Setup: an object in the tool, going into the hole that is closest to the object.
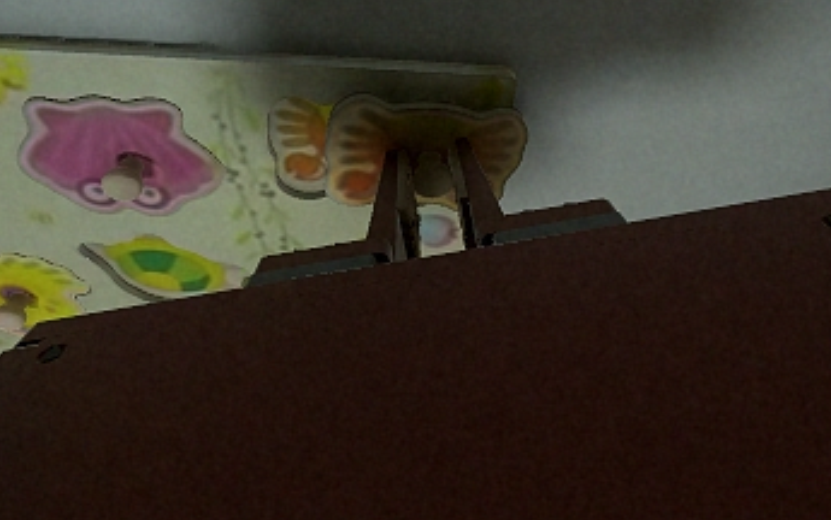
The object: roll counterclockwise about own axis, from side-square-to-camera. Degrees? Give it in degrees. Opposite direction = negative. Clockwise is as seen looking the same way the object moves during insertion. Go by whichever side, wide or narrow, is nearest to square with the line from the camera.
-17

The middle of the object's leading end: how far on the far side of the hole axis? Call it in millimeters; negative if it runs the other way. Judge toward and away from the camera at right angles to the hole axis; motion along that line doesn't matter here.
-7.9

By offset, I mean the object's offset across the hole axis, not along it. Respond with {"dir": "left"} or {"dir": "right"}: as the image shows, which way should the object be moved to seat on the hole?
{"dir": "left"}

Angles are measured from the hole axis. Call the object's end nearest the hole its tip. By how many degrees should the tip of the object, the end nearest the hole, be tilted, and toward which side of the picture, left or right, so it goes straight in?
5° to the right

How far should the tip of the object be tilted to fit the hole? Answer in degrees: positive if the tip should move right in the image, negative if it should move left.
+5°

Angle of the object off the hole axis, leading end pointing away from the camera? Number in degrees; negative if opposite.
-1

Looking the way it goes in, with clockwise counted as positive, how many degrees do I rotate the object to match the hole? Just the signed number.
-6
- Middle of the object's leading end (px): [422, 153]
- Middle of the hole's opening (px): [362, 156]
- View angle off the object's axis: 46°
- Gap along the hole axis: 5.5 mm
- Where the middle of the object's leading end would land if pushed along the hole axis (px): [422, 140]
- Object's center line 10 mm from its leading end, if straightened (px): [422, 177]
